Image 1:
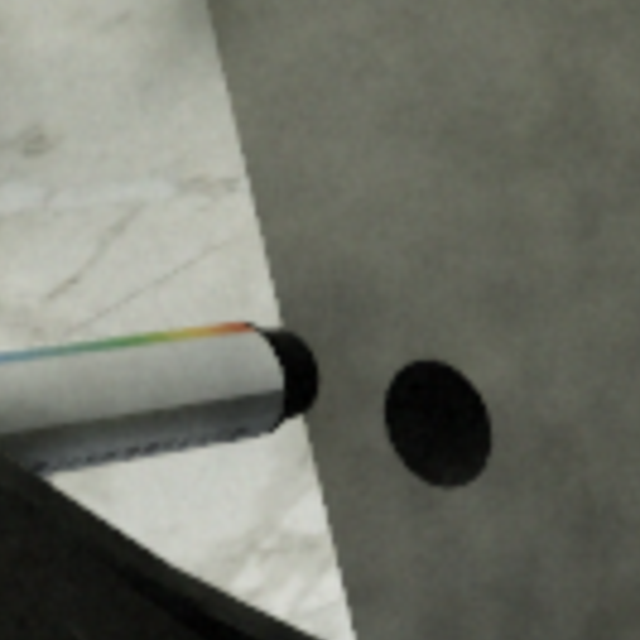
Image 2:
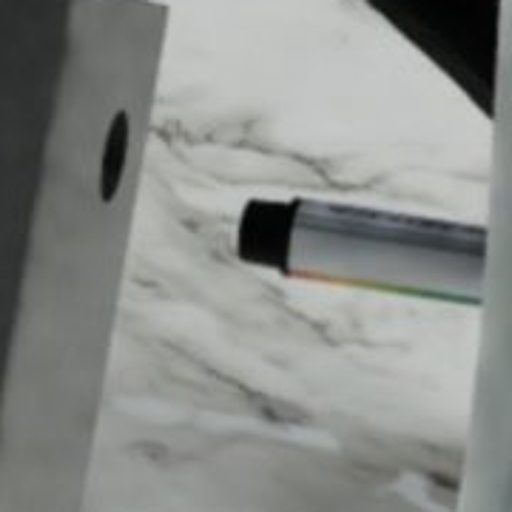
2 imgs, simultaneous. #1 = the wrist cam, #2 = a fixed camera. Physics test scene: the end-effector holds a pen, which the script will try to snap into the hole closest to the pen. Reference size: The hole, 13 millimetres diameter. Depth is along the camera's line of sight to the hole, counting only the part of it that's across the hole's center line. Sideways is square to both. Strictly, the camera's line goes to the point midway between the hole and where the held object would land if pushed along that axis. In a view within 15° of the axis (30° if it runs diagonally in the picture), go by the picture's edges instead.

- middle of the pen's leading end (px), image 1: (286, 372)
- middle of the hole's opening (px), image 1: (436, 423)
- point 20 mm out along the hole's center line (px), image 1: (320, 440)
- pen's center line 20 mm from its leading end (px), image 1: (157, 391)
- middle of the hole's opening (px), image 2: (114, 156)
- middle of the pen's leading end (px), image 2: (244, 230)
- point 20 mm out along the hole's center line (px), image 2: (254, 181)
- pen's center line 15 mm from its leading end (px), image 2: (351, 246)
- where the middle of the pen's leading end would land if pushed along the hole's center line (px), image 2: (110, 205)
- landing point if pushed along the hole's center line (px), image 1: (396, 360)
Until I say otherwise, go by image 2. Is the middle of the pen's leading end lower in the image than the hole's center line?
yes
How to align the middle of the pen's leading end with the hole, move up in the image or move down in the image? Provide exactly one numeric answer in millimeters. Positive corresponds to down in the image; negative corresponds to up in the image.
-6.8
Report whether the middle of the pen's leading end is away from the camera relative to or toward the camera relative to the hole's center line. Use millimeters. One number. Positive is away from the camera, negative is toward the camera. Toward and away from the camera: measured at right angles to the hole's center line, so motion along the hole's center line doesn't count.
3.1
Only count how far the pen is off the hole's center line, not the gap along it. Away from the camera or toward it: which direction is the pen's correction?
Toward the camera.
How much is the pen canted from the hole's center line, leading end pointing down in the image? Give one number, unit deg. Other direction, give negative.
1
